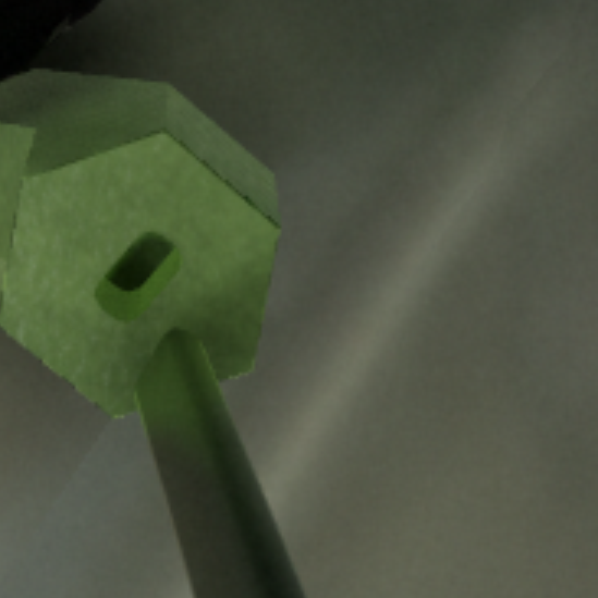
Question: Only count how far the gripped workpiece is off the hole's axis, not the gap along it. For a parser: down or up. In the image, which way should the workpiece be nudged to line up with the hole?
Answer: up

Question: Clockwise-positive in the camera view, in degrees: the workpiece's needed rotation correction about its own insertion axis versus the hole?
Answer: 11°

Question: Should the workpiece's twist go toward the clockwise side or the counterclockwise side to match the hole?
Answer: clockwise

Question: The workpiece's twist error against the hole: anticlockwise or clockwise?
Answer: The twist error is anticlockwise.

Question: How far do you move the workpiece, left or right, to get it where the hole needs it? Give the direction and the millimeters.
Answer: 2.7 mm left

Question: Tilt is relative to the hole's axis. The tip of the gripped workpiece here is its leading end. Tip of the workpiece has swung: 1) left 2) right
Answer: 1
